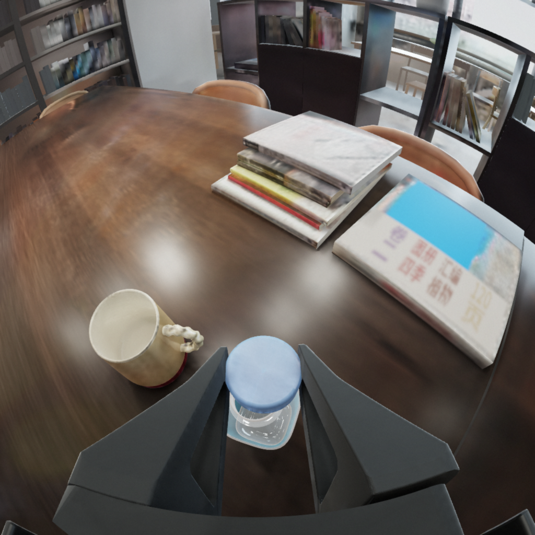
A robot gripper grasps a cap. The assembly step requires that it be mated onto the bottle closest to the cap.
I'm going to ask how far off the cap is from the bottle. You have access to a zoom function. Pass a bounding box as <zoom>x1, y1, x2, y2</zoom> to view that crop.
<zoom>200, 330, 330, 460</zoom>
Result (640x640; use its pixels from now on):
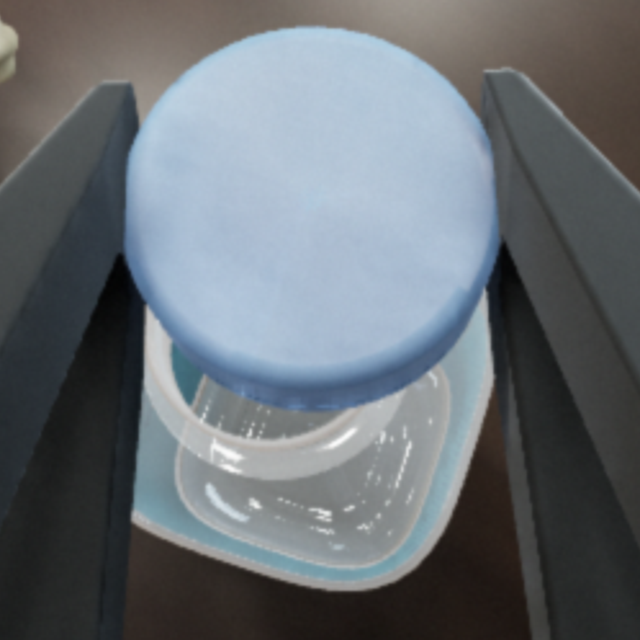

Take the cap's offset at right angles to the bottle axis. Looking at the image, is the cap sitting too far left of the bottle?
No

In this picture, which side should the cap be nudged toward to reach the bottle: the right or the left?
It should be nudged toward the left.

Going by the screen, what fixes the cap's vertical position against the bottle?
Bring it lower

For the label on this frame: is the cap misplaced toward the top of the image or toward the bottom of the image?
Top
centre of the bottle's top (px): (265, 324)
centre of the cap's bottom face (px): (315, 244)
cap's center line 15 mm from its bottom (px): (310, 200)
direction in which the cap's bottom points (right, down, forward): [0.01, 0.60, 0.80]

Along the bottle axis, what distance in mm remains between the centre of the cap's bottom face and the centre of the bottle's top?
Hard to tell when looking along the axis: roughly 20 to 36 mm. A look from the side would settle it.
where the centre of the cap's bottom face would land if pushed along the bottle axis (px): (323, 300)
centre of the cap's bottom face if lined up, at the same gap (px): (244, 273)
